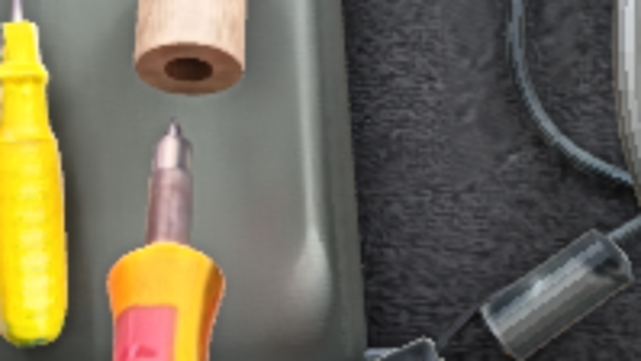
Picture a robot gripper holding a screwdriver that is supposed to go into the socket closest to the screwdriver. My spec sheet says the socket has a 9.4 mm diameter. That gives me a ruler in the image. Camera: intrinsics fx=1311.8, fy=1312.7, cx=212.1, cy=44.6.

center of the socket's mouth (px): (188, 69)
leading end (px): (175, 118)
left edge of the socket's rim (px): (163, 68)
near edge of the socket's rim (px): (189, 57)
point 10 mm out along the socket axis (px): (186, 116)
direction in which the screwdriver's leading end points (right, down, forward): [0.02, -0.66, 0.75]
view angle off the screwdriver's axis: 45°
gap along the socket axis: 7.7 mm
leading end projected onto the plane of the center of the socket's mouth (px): (177, 82)
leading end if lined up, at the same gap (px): (187, 106)
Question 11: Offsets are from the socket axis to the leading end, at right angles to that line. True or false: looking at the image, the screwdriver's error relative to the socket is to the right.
False
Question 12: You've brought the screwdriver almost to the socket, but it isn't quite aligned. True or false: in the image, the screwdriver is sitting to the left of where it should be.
True
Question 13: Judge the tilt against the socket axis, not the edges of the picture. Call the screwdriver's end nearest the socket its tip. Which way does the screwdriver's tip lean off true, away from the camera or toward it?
Away
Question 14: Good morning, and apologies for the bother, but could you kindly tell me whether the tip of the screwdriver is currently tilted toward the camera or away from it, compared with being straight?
Away
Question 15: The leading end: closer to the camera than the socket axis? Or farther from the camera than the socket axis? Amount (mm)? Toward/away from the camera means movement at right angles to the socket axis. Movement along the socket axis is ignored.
5.4 mm farther
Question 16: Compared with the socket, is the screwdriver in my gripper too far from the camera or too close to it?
It's too far from the camera.
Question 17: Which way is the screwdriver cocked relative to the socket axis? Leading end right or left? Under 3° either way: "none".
none
